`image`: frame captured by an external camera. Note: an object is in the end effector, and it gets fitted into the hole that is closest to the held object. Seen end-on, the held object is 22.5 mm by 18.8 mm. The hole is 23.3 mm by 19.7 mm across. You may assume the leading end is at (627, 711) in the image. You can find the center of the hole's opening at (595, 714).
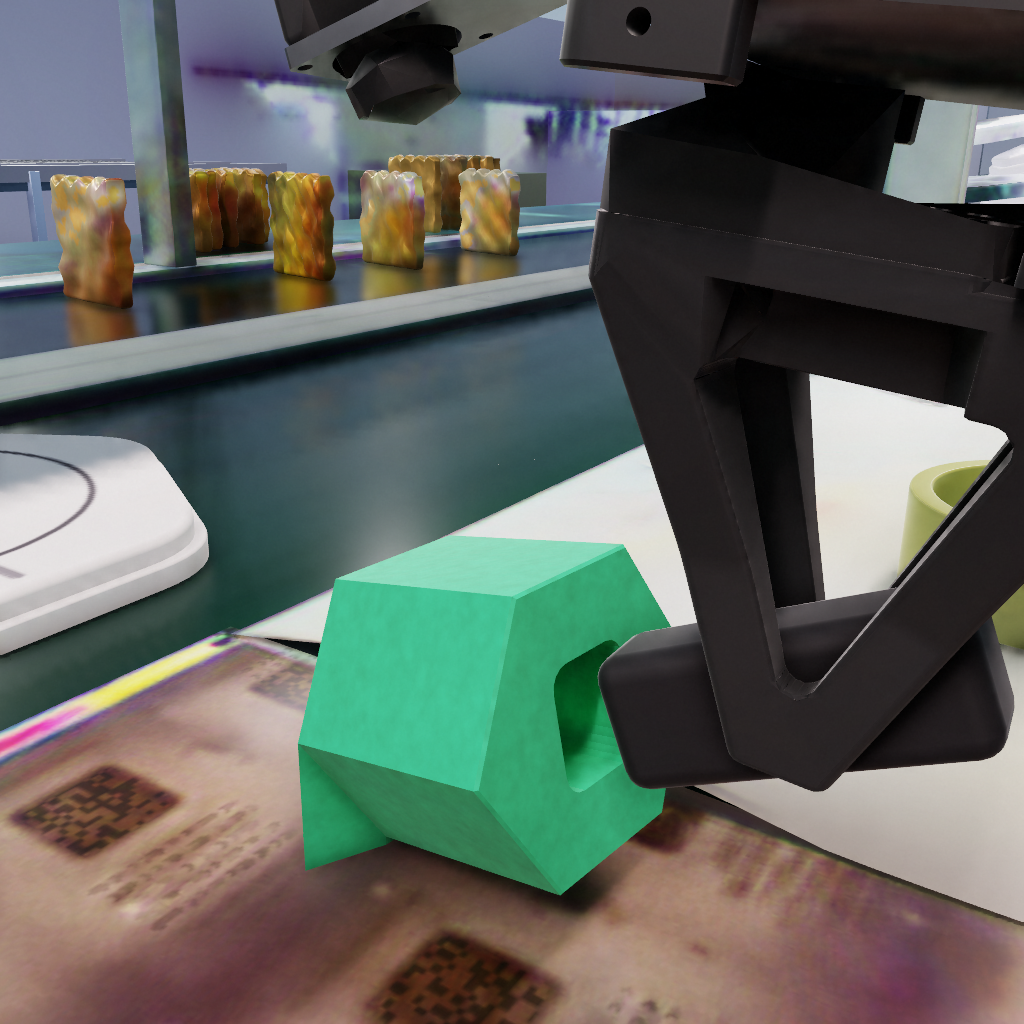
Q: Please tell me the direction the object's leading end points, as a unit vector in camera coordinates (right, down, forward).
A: [-0.82, 0.21, 0.53]

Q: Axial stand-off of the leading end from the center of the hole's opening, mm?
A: 10 mm

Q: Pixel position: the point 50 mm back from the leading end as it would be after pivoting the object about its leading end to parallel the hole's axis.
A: (931, 765)

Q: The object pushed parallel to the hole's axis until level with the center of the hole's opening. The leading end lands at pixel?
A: (578, 702)

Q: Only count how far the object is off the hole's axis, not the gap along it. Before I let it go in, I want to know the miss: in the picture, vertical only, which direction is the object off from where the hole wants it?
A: Up

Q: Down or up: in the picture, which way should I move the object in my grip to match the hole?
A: down

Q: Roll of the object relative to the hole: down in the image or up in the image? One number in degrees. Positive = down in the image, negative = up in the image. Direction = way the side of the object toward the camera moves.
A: -0.1

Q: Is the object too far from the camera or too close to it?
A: Too close to the camera, by 5 mm.

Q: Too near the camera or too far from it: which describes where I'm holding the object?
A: Too near the camera.

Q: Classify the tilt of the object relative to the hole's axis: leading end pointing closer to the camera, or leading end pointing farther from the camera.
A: Closer

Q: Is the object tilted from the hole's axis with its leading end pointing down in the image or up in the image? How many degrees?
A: Down, 15.4°

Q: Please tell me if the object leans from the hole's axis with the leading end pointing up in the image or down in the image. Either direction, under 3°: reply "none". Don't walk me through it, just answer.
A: Down

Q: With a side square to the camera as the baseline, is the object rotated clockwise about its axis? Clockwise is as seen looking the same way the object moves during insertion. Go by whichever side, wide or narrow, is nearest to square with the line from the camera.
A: No

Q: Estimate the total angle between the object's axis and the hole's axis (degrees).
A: 16.5°
